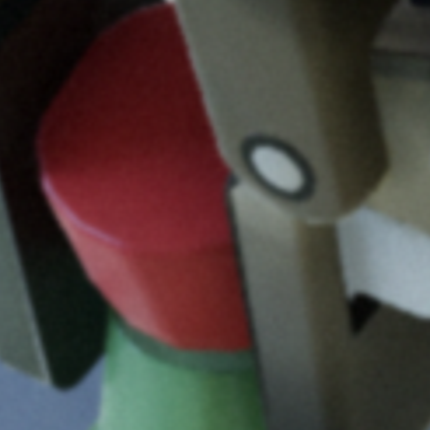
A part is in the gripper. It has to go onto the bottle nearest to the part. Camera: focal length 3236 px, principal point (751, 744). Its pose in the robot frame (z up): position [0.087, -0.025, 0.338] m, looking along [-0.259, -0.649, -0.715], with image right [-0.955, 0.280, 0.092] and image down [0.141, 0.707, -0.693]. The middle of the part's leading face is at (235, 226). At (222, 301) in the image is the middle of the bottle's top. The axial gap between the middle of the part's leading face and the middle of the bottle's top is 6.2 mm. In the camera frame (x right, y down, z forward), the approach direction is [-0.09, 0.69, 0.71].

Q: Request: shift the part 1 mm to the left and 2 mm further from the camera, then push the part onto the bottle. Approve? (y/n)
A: No. That move goes the wrong way. Tilt the part's tail end 13° to the right and 19° further from the camera, pivoting on its bottom. Shift the part 1 mm to the left and 2 mm nearer to the camera. Then slide it straight on.
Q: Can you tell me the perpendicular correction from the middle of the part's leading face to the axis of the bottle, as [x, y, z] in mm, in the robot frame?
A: [1.5, 1.4, 0.0]
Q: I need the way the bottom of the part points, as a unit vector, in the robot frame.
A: [-0.27, -0.28, -0.92]
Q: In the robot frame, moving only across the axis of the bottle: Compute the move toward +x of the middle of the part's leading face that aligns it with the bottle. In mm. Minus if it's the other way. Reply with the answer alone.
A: 1
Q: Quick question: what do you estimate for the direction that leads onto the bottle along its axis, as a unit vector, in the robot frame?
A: [0.00, 0.00, -1.00]
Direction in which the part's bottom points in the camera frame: [0.09, 0.40, 0.91]
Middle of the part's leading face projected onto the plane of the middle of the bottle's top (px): (237, 289)
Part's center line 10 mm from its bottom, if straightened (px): (232, 121)
